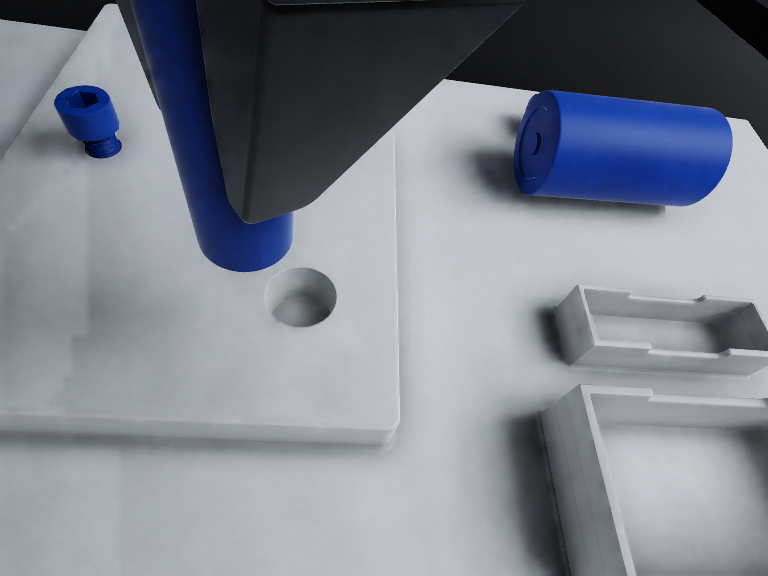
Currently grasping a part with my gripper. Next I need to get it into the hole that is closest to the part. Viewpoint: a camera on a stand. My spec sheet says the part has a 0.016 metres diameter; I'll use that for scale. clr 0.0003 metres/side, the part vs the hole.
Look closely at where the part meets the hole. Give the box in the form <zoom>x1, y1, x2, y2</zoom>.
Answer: <zoom>90, 170, 420, 500</zoom>
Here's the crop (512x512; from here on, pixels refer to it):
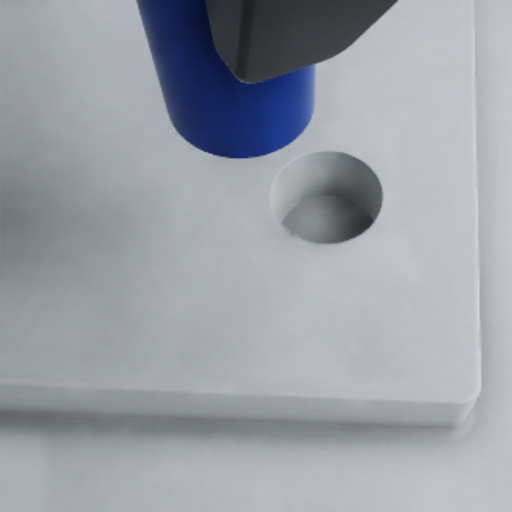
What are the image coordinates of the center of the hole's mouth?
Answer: (327, 195)
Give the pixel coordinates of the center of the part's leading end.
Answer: (242, 100)
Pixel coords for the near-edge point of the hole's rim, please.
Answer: (332, 243)
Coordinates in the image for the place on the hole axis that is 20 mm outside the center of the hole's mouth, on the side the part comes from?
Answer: (326, 114)
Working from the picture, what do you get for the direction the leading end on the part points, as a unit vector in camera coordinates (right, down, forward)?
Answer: [-0.18, 0.50, 0.85]
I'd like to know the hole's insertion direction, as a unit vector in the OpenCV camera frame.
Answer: [-0.14, 0.55, 0.83]
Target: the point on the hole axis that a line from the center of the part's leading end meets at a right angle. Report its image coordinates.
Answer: (325, 62)
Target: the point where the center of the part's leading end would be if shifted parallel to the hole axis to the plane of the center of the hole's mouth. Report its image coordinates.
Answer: (264, 230)
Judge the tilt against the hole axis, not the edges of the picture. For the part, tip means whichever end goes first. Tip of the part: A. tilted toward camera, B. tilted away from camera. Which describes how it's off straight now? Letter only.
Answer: B
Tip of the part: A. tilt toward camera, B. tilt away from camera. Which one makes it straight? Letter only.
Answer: A
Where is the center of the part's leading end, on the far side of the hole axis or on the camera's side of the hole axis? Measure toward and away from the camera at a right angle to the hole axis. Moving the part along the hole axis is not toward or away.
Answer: Camera's side
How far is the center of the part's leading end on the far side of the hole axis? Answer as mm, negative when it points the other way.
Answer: -5.2
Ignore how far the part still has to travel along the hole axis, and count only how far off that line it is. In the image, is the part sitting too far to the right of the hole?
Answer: No
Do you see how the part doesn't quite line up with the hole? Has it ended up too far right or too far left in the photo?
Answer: It's ended up too far left.
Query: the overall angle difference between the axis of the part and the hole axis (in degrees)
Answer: 4
